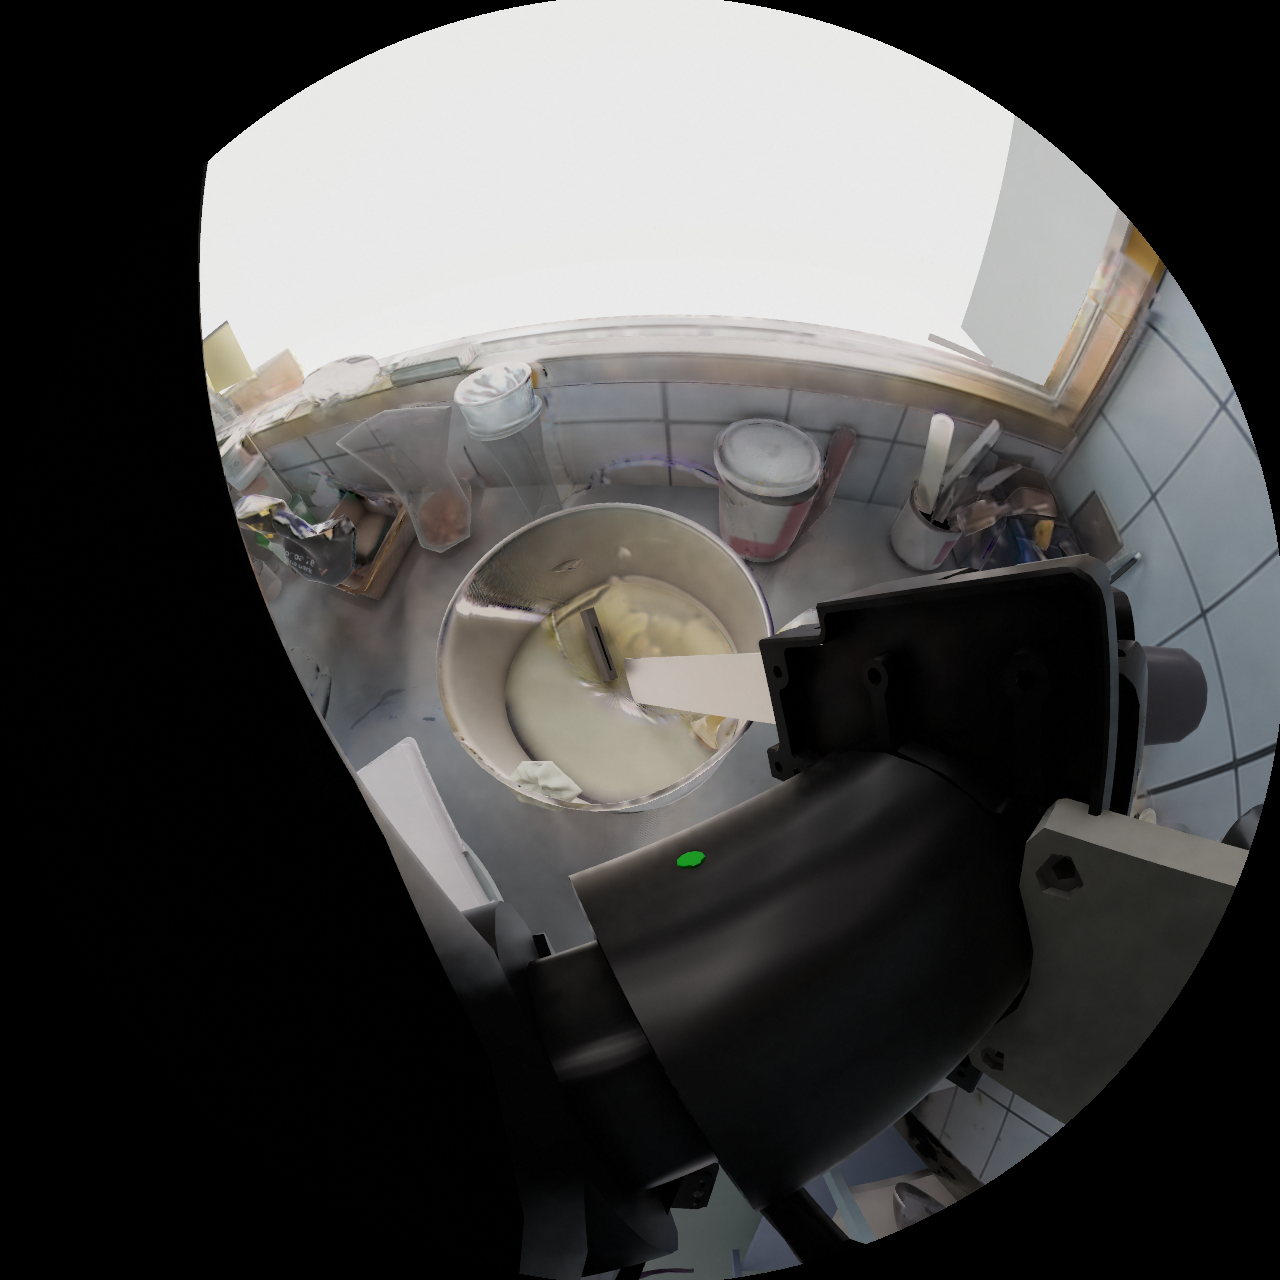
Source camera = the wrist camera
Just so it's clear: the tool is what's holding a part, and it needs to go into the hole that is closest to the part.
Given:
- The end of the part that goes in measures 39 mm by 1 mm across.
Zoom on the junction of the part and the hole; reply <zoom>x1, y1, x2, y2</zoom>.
<zoom>510, 590, 700, 780</zoom>
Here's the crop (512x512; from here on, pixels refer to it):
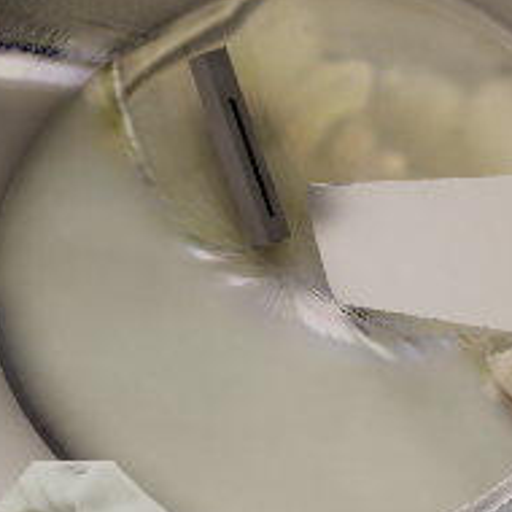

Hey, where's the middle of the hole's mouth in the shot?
[251, 157]

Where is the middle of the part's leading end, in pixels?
[318, 243]

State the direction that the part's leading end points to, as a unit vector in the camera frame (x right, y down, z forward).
[-0.44, 0.05, 0.90]

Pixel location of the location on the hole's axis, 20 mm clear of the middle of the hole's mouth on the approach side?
[276, 152]

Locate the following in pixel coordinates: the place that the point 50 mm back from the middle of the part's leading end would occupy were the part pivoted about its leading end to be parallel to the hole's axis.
[393, 241]

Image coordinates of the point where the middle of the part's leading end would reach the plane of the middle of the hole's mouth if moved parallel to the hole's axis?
[308, 244]

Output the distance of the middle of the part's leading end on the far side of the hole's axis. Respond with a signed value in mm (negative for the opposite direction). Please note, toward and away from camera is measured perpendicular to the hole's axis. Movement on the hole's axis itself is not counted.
16.1

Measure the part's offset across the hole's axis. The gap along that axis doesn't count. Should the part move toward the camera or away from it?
toward

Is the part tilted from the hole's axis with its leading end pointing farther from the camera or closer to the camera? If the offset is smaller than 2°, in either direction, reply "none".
none

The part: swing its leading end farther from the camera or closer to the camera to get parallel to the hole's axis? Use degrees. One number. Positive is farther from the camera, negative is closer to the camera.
-1

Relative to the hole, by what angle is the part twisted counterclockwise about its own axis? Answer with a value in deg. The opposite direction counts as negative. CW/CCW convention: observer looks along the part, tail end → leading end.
-3

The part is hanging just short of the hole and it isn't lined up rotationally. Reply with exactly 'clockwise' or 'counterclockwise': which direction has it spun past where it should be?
clockwise

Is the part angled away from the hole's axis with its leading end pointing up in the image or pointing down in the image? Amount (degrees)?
Up, 3°

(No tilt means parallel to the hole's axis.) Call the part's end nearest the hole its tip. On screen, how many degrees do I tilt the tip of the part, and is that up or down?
3°, down
